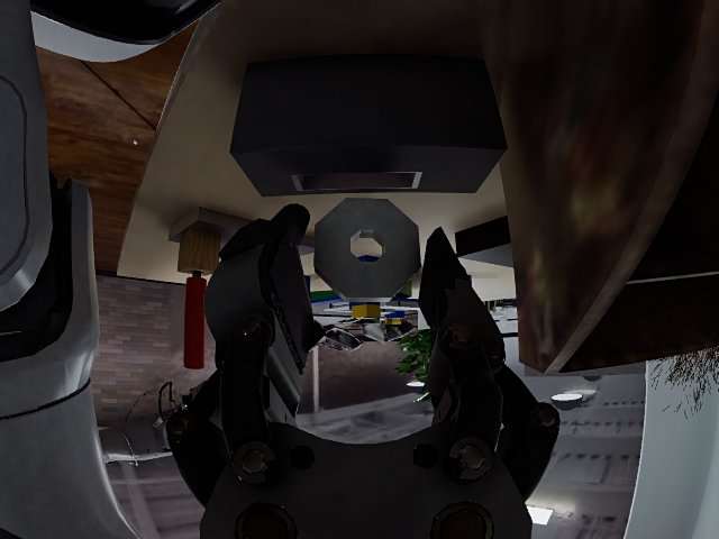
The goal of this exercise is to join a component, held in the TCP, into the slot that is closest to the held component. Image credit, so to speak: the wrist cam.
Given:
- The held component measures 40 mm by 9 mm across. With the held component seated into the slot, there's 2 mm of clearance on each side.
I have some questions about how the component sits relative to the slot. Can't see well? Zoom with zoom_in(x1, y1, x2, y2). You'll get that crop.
zoom_in(260, 140, 480, 360)
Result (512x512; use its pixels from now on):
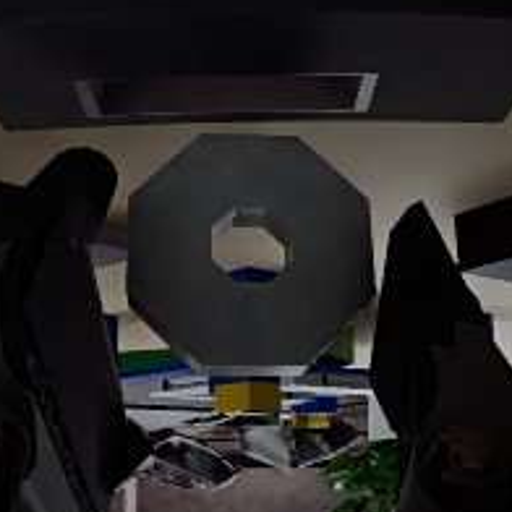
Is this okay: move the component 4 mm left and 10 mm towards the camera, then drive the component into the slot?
No. Swing the component's tail end 5.2° away from the camera, pivoting on its leading end. Roll it 5.3° counterclockwise, as seen from its tail end. Then make that move, and guide it straight in.
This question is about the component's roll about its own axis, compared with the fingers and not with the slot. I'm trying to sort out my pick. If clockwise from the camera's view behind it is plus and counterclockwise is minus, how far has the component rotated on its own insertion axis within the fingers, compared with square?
6.3°
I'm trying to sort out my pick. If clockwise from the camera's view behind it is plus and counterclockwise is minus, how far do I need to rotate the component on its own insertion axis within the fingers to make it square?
-6.3°
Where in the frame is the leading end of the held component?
[247, 145]
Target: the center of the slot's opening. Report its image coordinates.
[225, 94]
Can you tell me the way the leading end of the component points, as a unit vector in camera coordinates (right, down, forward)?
[-0.01, -0.96, 0.28]
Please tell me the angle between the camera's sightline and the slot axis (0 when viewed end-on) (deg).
63.8
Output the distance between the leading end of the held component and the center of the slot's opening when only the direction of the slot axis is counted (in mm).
5
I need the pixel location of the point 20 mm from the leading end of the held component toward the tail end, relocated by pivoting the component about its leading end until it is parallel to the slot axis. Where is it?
[249, 255]
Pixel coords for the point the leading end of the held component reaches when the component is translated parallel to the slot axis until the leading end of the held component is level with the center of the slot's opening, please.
[246, 119]
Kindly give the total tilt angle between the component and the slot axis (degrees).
5.2
